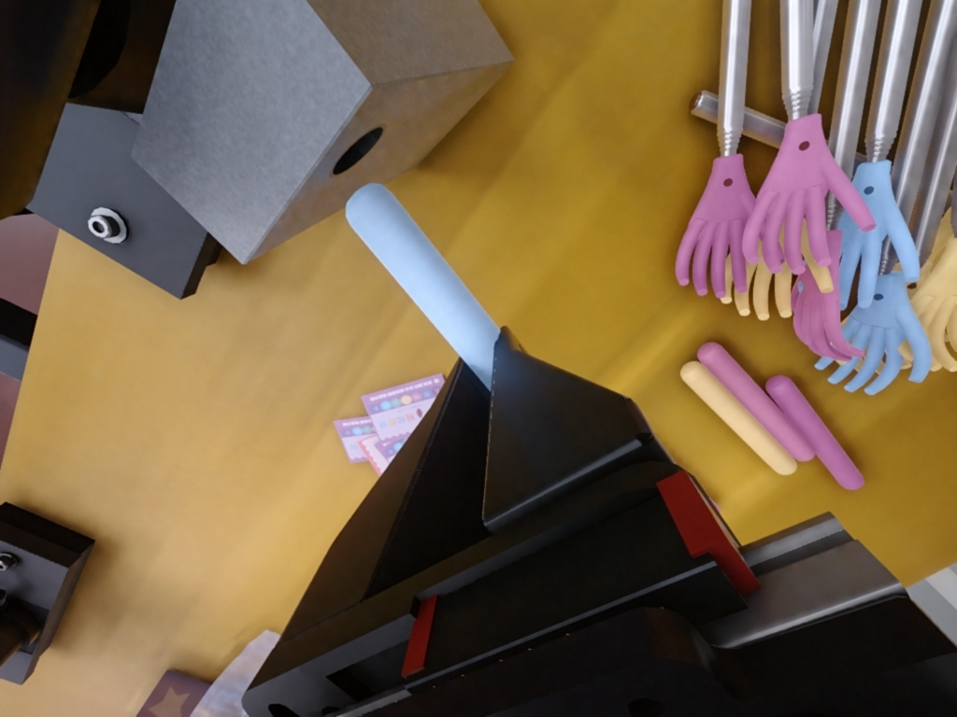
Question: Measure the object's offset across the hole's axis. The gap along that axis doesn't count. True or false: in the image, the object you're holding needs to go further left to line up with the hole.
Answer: False
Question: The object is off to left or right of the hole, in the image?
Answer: Left
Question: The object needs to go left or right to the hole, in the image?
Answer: Right
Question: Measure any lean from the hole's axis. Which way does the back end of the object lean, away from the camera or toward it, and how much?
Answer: Toward the camera, 3 degrees.
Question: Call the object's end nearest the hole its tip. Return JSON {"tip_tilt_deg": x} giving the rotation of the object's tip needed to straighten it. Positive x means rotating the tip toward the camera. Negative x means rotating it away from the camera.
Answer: {"tip_tilt_deg": 3}
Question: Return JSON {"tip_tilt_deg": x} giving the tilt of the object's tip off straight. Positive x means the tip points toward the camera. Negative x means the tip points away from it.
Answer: {"tip_tilt_deg": -3}
